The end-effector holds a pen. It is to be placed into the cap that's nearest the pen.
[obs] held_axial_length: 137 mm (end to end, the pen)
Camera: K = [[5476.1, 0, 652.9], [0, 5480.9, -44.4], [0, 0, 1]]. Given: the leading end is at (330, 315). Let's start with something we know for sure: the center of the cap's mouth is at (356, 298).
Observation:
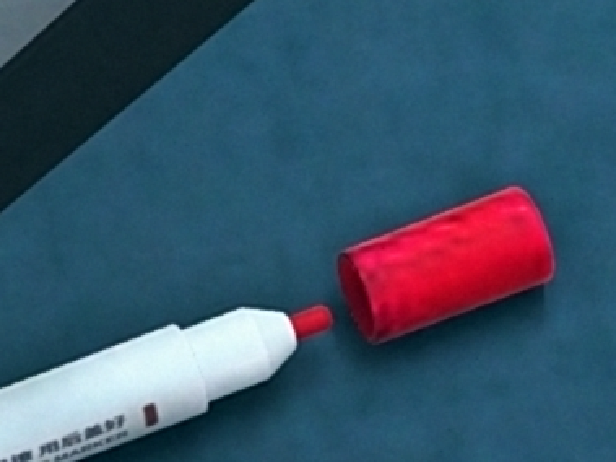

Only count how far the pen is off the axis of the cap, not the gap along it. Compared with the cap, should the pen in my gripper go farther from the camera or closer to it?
It should go farther from the camera.

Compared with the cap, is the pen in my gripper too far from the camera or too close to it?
It's too close to the camera.

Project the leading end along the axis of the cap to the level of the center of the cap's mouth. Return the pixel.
(362, 303)

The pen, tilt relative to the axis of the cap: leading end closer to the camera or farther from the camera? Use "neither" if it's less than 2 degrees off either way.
neither

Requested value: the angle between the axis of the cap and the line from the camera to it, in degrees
76

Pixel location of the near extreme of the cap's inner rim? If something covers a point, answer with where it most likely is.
(366, 295)

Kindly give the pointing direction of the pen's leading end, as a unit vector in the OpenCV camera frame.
[0.89, -0.32, 0.32]

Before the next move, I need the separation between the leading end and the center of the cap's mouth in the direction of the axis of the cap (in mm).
5.5

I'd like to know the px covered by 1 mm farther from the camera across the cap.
1.5

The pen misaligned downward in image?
Yes

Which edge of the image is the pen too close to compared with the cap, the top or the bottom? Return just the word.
bottom

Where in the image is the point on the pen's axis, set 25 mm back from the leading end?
(183, 370)
